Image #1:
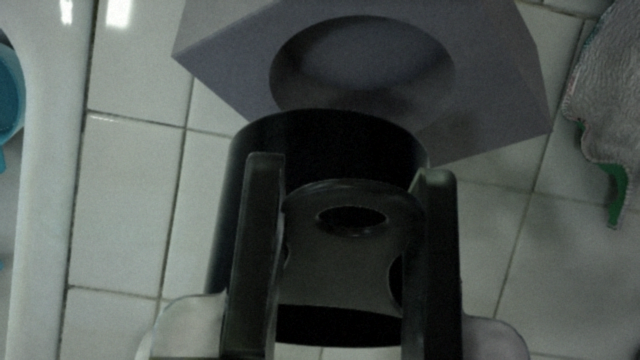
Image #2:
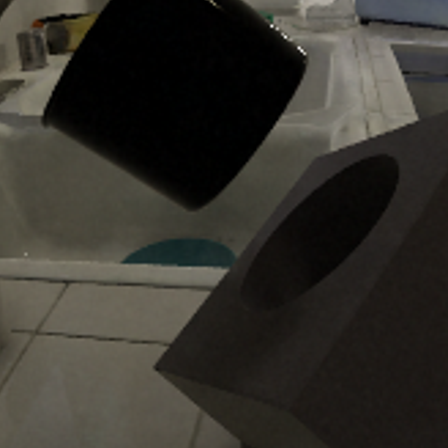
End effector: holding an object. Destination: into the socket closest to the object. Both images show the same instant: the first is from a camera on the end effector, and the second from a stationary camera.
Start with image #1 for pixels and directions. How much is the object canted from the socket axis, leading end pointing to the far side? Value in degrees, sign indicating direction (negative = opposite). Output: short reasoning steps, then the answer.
If it were straight, the object would be seen about 55° from end-on
It's seen about 63° from end-on
Its rear end leans 63 - 55 = 8° to the far side, so its leading end points to the near side
So: -8
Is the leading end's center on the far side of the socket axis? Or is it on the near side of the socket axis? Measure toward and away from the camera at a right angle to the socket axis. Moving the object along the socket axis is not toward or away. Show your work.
Image #1: leading end at (328, 155), socket at (361, 87)
Image #2: leading end at (250, 134), socket at (316, 230)
Let g be the gap along the axis, d the offset away from image #1's camera, and s the offset to the right in image #1
s ≈ -11.2 mm
In image #1 it looks 24.2 mm out along the axis: 0.74 g + 0.67 d + 0.02 s = 24.2
In image #2 it looks 7.5 mm across the axis (right is positive): -0.99 d - 0.14 s = 7.5
Solving: g = 38.4 mm, d = -6.0 mm
So: Near side
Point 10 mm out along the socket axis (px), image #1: (360, 106)
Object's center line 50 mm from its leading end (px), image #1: (319, 294)
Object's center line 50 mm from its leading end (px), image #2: (132, 51)
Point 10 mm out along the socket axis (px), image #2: (296, 210)
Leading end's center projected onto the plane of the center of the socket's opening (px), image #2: (324, 208)
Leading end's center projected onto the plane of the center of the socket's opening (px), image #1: (333, 76)
